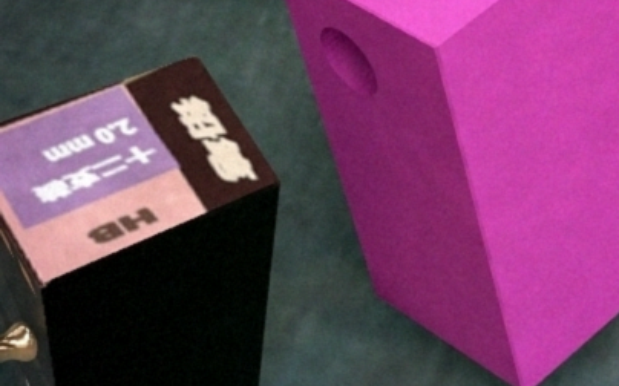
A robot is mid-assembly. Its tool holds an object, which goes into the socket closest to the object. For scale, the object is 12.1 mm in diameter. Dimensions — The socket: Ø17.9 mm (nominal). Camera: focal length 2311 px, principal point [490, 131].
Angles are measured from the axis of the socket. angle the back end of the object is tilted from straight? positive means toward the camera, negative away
+10°

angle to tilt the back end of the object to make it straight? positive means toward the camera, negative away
-10°

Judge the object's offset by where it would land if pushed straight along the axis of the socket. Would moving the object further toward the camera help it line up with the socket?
Yes

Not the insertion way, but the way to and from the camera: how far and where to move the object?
3.0 mm closer to the camera

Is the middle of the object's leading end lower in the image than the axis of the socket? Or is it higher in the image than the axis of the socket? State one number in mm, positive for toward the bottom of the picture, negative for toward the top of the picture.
6.0

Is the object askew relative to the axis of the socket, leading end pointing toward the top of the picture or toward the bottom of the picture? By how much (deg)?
Down, 20°

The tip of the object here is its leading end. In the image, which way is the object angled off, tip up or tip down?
Tip down
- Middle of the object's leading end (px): [32, 339]
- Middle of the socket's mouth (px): [348, 61]
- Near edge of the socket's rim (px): [362, 51]
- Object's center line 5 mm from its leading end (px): [9, 345]
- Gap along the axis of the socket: 90.6 mm
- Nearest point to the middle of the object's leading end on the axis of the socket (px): [16, 313]
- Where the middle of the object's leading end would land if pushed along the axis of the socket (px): [361, 87]
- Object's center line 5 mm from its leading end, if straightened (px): [12, 354]
